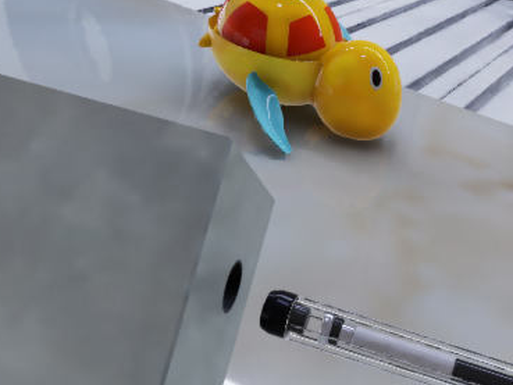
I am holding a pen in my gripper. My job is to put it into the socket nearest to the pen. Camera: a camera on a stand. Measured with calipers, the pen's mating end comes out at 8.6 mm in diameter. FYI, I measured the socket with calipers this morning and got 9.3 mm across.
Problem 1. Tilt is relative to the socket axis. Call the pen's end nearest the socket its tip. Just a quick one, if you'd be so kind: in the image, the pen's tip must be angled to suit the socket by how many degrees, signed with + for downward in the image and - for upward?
+2°

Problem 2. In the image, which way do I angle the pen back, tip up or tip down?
Tip down

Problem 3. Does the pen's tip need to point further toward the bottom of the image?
Yes

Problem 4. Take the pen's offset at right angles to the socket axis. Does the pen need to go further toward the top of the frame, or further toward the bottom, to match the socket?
Further toward the top

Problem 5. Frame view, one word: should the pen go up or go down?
up

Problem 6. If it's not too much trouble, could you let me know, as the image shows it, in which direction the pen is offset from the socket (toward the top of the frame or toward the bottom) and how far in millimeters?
Toward the bottom of the frame, 2.3 mm
